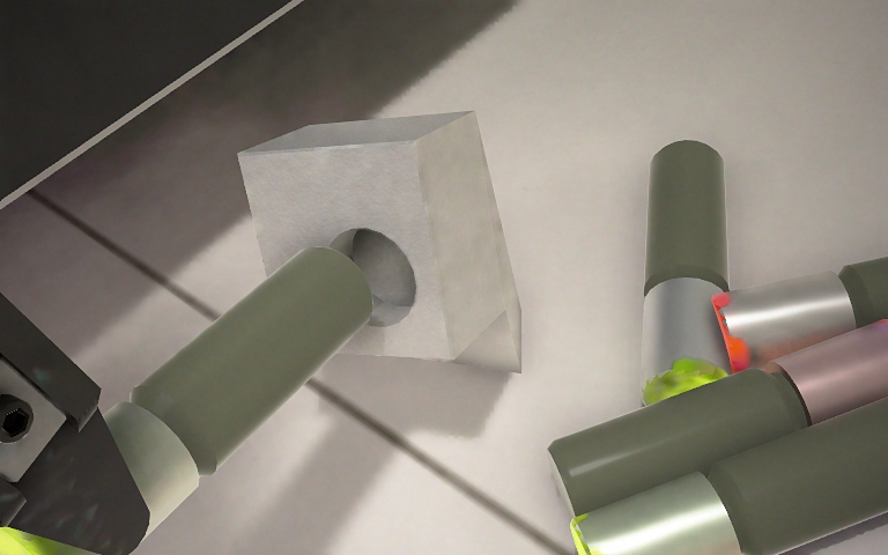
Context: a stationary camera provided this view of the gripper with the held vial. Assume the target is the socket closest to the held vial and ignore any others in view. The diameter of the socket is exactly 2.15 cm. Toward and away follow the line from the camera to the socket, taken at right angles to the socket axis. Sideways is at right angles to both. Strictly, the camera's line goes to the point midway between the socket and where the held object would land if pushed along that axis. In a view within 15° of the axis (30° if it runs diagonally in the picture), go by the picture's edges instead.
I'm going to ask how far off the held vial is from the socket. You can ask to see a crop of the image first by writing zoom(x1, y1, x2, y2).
zoom(60, 110, 460, 510)
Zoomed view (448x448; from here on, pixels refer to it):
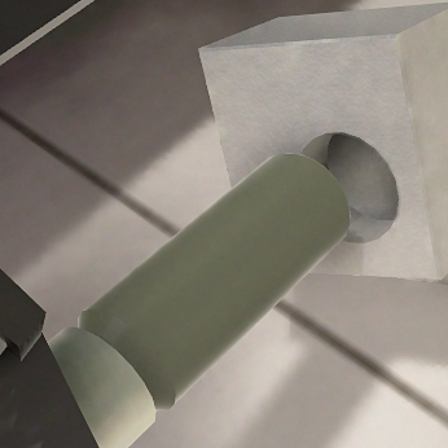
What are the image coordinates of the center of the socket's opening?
[346, 188]
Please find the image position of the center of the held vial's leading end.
[311, 194]
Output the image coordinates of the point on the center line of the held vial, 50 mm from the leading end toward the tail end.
[110, 374]
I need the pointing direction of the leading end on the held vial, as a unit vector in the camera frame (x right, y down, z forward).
[0.53, -0.54, 0.66]
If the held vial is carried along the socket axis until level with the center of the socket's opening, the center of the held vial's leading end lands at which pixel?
[321, 187]
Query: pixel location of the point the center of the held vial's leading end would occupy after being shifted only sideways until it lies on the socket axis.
[336, 195]
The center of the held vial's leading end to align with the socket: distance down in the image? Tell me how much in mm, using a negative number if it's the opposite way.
2.8
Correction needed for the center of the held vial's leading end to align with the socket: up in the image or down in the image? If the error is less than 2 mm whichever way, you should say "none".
Down
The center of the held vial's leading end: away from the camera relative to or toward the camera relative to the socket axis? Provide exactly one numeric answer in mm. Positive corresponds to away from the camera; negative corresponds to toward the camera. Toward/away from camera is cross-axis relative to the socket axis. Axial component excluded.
4.7
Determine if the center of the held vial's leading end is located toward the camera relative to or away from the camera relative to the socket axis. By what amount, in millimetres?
Away, 4.7 mm
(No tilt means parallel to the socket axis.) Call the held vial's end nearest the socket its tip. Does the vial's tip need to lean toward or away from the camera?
It needs to lean away from the camera.
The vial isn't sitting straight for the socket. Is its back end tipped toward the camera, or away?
Away
